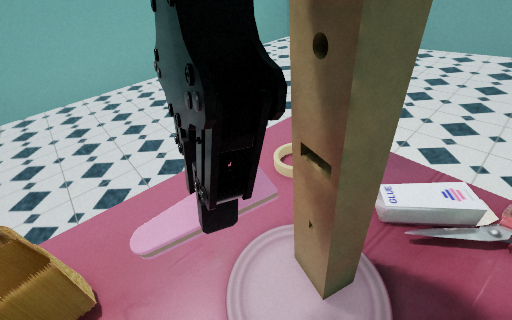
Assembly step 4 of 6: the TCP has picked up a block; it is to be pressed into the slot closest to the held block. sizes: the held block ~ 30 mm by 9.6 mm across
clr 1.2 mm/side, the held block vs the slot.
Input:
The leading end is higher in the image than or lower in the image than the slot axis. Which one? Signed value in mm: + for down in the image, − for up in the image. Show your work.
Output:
Leading end at (265, 176), slot at (314, 160)
Gap along the axis ≈ 35.9 mm
Pushed straight in, it lands at (314, 156)
Its miss has a component of 3.5 px up in the image
Scale that way ≈ 1.55 px/mm
Offset = 3.5 / 1.55 = 2.3 mm
So: -2.3
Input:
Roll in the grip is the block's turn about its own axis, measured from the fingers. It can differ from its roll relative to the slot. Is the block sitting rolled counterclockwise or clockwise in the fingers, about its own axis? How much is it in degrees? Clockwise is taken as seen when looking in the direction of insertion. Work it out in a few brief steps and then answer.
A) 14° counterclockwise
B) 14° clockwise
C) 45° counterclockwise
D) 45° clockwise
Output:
Across its leading end, its midline runs from (253, 160) to (278, 193)
Square in the fingers, that would run from (254, 164) to (277, 189)
So it's rolled about 14° clockwise
So: B
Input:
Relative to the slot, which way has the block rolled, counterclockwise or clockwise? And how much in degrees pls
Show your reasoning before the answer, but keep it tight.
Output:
Across its leading end, its midline runs from (253, 160) to (278, 193)
Matched to the slot, that would run from (254, 163) to (277, 191)
So it's rolled about 10° clockwise
So: clockwise, 10°
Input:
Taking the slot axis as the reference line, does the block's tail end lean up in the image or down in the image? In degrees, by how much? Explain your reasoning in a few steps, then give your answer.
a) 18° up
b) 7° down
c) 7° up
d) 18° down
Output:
Leading end at (265, 176)
50 mm back along its center line: (187, 218)
If it were straight, that would be at (182, 208)
The difference has a component of 10.8 px down in the image
At about 1.84 px/mm, that's 10.8 / 1.84 = 5.9 mm
Its tail end leans asin(5.9 / 50) = 7° that way, so its leading end points up in the image
So: b
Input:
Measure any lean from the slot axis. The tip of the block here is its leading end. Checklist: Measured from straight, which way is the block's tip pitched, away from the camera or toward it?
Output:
The tip is pitched 4° toward the camera.
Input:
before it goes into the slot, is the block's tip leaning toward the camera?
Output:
yes
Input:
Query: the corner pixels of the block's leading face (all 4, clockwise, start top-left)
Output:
(252, 155), (277, 189), (279, 198), (254, 165)
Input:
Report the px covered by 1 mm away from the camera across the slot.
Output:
0.8
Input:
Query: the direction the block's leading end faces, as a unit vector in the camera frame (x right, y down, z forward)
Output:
[0.87, -0.45, 0.22]
